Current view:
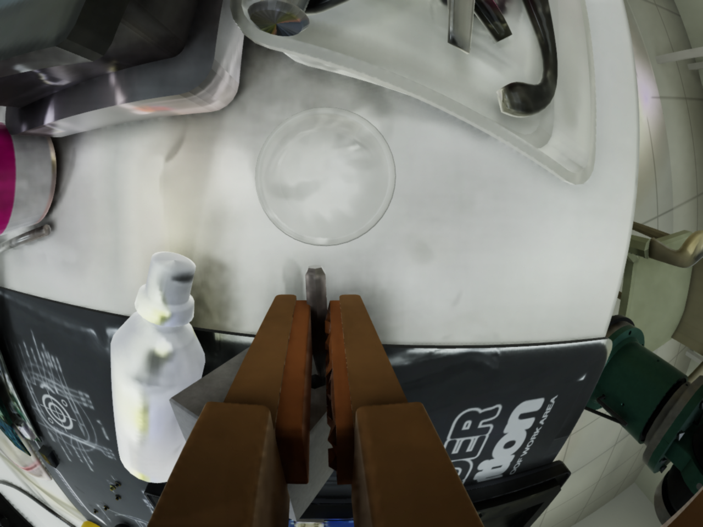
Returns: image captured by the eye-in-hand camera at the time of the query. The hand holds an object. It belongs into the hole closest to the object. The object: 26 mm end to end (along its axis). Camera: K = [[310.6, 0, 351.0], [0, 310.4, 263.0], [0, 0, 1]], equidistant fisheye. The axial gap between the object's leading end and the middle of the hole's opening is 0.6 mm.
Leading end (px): [321, 378]
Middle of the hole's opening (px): [314, 381]
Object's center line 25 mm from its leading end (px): [315, 273]
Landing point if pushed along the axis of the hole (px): [322, 380]
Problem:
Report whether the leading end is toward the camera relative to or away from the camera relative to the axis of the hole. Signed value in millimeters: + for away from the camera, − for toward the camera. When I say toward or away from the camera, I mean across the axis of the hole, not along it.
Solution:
0.0
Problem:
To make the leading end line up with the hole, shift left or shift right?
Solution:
Left
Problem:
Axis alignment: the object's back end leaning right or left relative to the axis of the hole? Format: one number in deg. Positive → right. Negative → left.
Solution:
-1
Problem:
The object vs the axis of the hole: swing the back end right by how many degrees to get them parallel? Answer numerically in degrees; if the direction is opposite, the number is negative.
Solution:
+1
